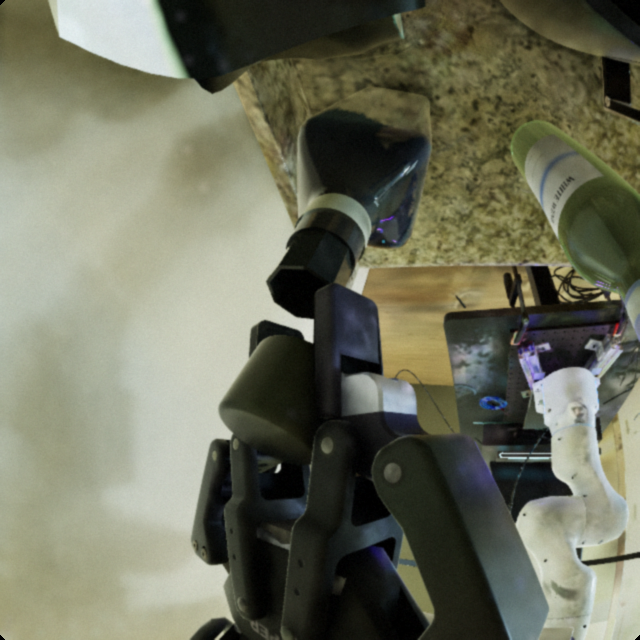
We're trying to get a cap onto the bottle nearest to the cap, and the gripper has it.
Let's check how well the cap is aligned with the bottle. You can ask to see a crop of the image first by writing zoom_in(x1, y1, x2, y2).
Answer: zoom_in(180, 200, 460, 480)
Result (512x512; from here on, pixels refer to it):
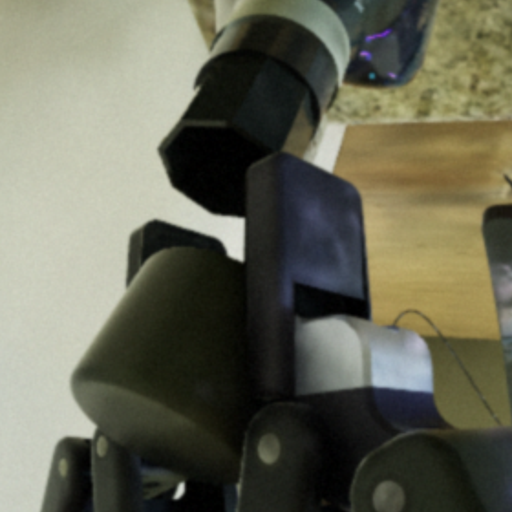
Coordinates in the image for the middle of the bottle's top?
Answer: [221, 172]
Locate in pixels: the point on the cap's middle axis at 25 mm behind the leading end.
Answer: [158, 433]
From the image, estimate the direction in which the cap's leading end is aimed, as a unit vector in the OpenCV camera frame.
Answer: [0.36, -0.65, 0.67]
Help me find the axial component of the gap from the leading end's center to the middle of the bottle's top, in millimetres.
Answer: 24 mm
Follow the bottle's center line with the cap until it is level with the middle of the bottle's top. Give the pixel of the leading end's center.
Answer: [263, 214]
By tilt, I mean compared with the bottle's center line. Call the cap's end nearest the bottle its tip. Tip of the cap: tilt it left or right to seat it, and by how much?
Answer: Left by 5°
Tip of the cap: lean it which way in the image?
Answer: Left
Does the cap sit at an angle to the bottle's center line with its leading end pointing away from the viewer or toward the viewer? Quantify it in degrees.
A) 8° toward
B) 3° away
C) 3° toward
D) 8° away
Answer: B
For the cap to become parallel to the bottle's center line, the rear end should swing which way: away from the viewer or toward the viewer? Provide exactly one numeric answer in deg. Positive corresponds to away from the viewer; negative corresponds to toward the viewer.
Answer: +3
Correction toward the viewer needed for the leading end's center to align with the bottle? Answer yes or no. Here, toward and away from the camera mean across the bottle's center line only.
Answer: Yes
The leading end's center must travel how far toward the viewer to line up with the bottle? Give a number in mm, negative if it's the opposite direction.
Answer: +6
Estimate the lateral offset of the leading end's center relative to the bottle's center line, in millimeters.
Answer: 13 mm
